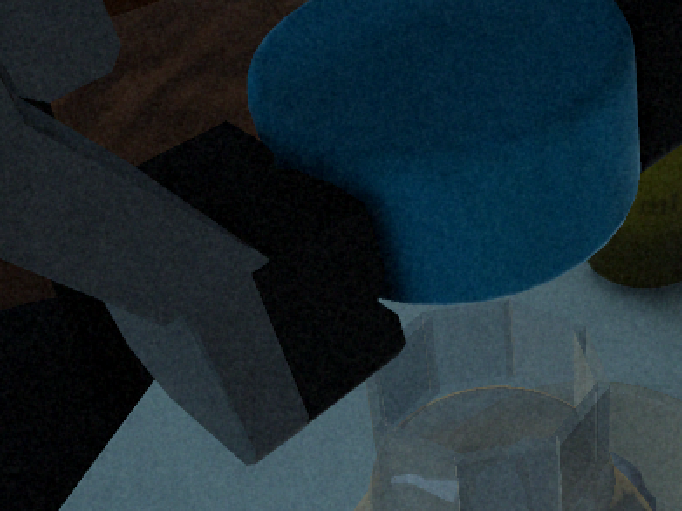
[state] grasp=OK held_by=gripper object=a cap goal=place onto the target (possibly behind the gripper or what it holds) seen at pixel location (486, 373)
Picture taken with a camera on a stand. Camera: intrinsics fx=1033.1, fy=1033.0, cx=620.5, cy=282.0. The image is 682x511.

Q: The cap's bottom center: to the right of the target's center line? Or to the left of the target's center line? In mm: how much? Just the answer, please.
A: Left, 0.3 mm
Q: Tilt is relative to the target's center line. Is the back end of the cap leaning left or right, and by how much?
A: Left, 5°
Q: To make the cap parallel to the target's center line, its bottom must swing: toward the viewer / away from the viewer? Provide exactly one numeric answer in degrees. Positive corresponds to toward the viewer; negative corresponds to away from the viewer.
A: 7
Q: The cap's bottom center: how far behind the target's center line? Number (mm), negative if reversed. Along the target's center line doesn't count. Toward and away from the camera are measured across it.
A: -0.3
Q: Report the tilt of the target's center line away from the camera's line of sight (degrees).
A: 49°
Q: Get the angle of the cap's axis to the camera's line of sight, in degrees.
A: 53°
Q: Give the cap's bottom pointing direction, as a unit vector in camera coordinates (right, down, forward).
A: [0.05, 0.72, 0.69]
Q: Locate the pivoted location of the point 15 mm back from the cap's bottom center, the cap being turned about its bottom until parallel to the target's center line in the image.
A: (456, 30)
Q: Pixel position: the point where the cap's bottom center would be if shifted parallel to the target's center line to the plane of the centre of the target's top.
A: (483, 375)
